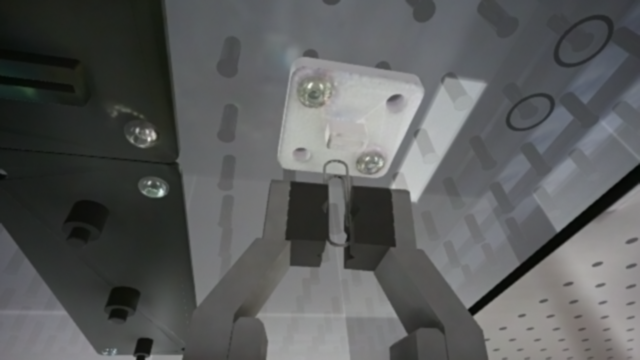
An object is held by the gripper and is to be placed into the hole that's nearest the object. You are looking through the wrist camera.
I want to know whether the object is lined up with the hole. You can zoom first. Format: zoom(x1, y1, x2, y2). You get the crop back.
zoom(270, 110, 420, 260)
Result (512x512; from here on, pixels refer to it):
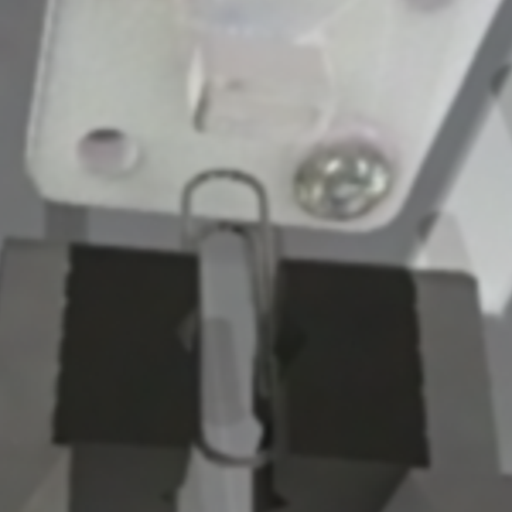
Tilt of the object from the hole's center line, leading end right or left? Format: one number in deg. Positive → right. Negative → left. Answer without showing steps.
4
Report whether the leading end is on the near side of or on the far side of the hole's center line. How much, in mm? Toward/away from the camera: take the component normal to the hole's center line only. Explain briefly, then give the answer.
Leading end at (223, 170), hole at (264, 112)
Gap along the axis ≈ 2.7 mm
Pushed straight in, it lands at (220, 151)
Its miss has a component of 31.0 px to the far side
Scale that way ≈ 8.11 px/mm
Offset = 31.0 / 8.11 = 3.8 mm
=> 3.8 mm to the far side
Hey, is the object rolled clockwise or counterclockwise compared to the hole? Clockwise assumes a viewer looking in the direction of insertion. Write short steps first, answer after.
Across its leading end, its midline runs from (192, 170) to (255, 170)
Matched to the hole, that would run from (192, 165) to (254, 176)
So it's rolled about 12° counterclockwise
=> Counterclockwise
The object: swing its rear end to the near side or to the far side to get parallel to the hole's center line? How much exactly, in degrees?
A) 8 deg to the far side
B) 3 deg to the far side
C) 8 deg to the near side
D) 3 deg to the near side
A
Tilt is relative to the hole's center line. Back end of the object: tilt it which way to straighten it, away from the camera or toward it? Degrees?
Away from the camera, 8°
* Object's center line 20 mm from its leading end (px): (228, 322)
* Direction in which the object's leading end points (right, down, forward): [0.02, -0.64, 0.77]
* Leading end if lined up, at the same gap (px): (268, 131)
